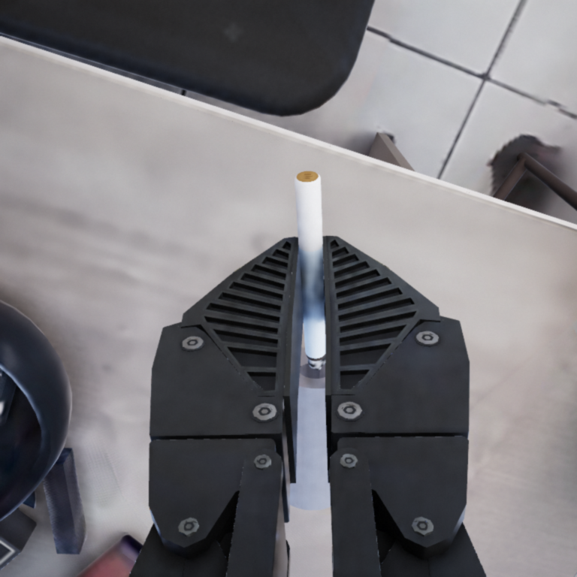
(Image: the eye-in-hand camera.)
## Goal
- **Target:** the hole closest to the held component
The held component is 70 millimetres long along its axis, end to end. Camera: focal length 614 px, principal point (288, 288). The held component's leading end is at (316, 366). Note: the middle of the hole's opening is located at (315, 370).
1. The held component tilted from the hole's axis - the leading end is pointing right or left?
right
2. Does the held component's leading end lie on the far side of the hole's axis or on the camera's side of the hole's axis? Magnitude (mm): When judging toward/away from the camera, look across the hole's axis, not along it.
camera's side, 2 mm
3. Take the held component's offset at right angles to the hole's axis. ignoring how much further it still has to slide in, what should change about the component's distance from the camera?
make it farther
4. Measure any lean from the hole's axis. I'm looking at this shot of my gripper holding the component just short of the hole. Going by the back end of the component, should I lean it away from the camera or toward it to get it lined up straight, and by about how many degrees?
Away from the camera, 18°
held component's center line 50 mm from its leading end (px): (310, 240)
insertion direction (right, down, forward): [-0.02, 0.93, 0.37]
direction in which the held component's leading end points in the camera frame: [0.06, 0.77, 0.64]
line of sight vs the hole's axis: 61 degrees
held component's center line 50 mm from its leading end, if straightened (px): (322, 216)
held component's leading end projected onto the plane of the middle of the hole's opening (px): (316, 373)
